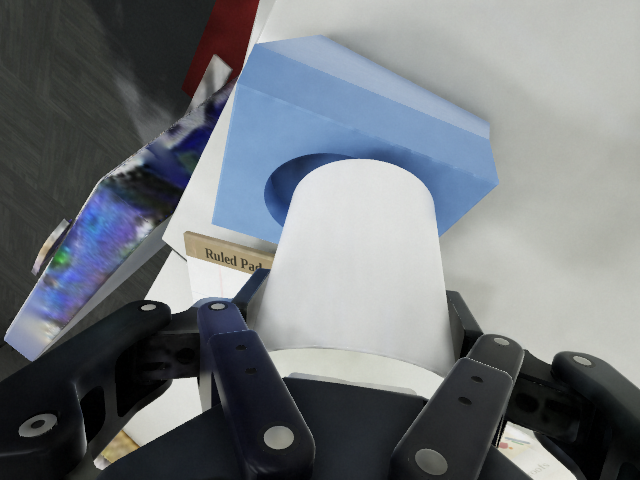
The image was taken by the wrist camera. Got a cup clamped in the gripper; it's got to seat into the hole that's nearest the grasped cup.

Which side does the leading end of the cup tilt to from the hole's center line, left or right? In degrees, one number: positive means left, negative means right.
-0.6

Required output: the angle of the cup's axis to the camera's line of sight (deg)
48.9

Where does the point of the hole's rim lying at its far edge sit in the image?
(328, 245)

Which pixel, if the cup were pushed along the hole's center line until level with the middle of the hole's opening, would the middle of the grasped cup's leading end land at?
(362, 195)

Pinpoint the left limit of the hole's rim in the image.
(264, 199)

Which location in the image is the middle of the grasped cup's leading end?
(361, 211)

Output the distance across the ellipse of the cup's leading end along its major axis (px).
142

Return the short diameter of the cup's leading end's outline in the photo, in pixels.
94

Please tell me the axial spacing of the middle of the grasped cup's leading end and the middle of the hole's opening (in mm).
10.5

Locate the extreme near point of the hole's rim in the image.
(334, 153)

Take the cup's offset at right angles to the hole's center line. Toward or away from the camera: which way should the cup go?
Away from the camera

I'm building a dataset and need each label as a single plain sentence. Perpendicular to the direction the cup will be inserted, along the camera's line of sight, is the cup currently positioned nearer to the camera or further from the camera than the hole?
It is positioned nearer to the camera.

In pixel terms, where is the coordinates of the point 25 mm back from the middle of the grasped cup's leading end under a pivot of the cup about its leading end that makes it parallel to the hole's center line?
(358, 255)

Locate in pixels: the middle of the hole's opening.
(331, 206)

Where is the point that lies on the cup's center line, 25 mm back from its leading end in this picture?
(357, 255)
